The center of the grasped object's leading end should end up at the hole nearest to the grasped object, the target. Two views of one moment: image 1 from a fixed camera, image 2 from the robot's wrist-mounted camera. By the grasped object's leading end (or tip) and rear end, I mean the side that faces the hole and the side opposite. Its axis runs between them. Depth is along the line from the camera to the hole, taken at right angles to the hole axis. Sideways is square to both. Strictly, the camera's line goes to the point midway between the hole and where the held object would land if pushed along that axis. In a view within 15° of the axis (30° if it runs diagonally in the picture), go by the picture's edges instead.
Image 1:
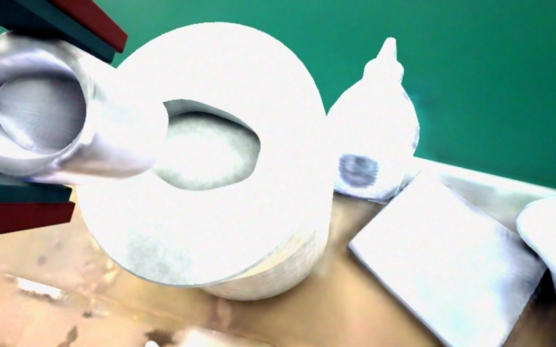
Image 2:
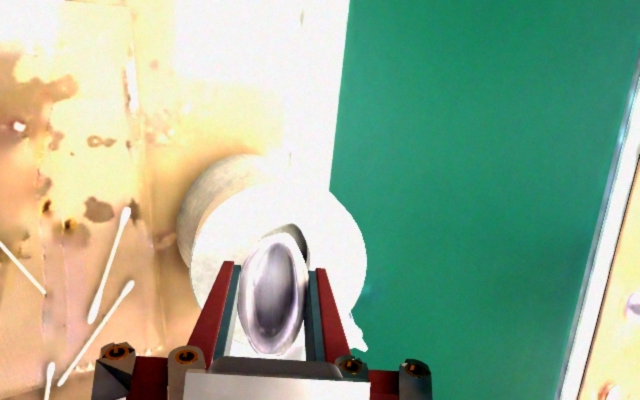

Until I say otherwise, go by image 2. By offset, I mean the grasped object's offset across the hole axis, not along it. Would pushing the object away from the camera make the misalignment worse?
No
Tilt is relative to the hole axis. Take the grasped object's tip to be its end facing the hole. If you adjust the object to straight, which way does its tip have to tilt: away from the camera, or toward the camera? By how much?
Toward the camera, 7.6 degrees
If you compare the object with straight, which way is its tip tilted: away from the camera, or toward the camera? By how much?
Away from the camera, 7.6 degrees
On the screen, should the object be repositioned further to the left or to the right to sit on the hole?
It should be repositioned further to the right.
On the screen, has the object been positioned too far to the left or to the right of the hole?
It has been positioned too far to the left.
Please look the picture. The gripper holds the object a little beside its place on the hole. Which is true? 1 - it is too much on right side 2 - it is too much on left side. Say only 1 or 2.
2
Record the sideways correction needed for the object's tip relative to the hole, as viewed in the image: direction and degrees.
Left, 3.6°
